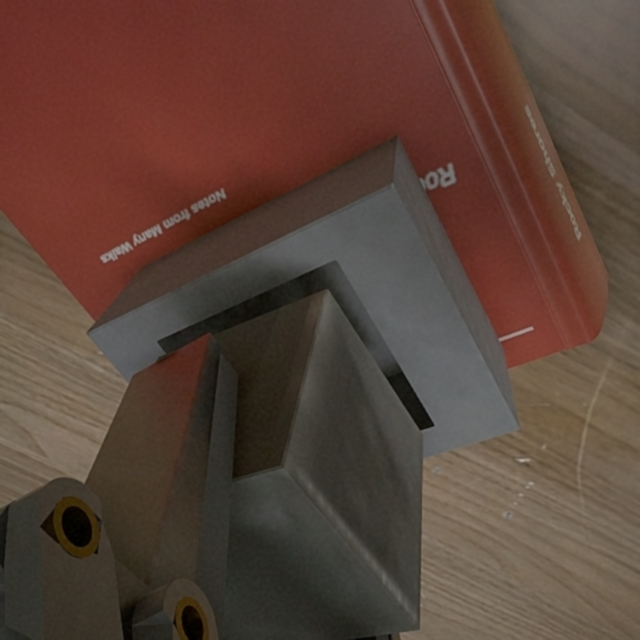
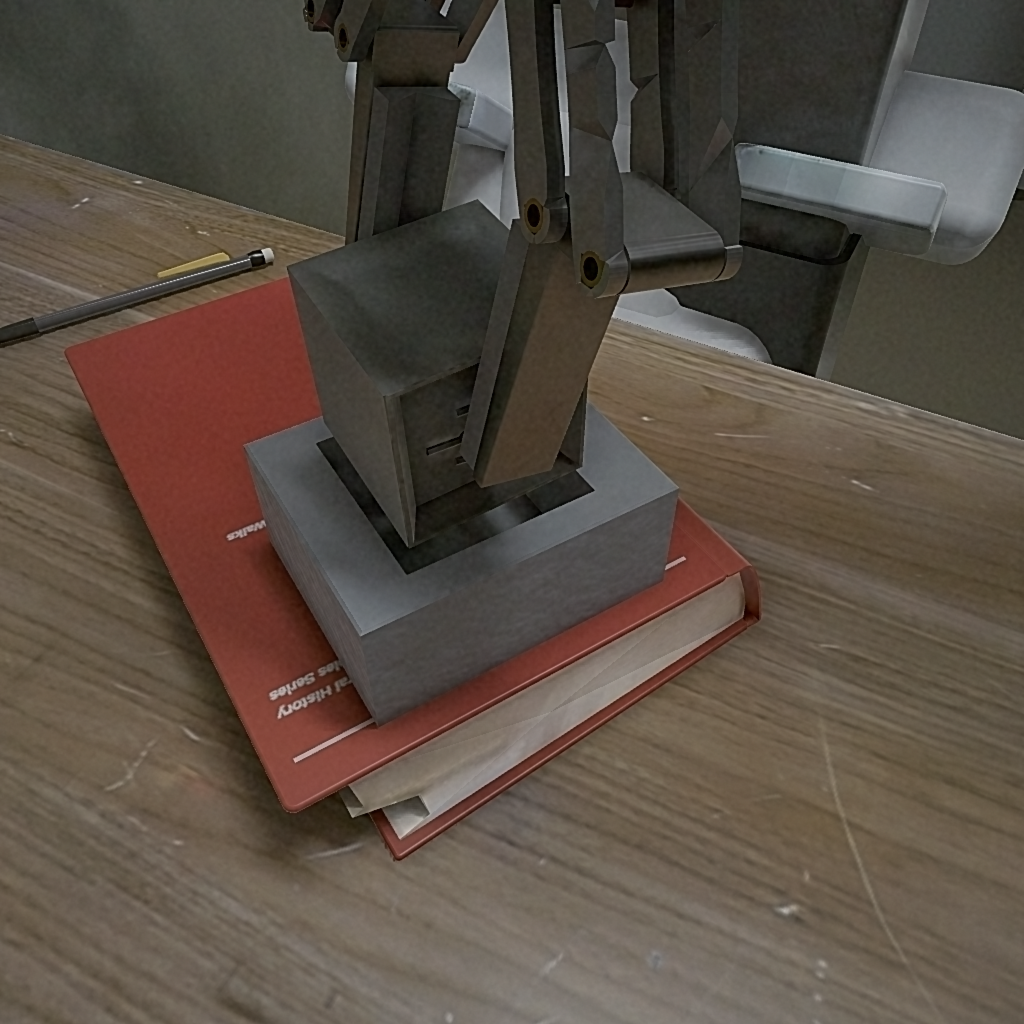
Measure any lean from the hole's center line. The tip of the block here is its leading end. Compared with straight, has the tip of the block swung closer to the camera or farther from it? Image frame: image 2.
farther

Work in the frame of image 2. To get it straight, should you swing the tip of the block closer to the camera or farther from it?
closer

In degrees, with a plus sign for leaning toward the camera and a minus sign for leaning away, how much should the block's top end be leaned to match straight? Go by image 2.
-4.6°

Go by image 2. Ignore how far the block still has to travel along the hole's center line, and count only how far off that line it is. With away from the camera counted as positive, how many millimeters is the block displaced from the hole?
1.3 mm

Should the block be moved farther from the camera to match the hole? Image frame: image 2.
No
